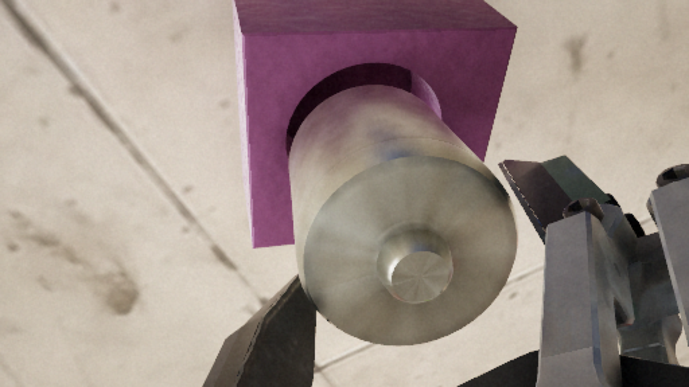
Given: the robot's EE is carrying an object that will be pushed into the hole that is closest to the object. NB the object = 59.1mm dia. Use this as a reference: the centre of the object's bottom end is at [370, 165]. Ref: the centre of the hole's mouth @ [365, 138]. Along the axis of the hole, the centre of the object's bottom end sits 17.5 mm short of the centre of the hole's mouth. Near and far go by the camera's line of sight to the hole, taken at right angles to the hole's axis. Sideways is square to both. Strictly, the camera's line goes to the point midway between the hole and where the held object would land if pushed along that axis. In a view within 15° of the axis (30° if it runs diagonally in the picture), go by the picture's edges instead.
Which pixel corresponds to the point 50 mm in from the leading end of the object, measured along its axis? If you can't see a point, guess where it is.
[397, 227]
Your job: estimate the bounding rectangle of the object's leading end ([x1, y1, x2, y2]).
[288, 84, 449, 237]
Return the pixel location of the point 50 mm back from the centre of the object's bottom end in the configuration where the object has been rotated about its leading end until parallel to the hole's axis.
[414, 258]
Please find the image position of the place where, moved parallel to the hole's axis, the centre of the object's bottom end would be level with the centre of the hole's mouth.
[358, 140]
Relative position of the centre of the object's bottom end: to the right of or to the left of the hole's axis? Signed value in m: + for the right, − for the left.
-0.0027
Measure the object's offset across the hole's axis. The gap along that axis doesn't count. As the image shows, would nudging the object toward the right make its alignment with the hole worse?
No
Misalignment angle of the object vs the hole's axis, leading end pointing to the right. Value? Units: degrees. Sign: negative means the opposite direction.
0
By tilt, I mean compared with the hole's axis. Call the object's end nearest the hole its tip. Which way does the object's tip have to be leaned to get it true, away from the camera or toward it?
Toward
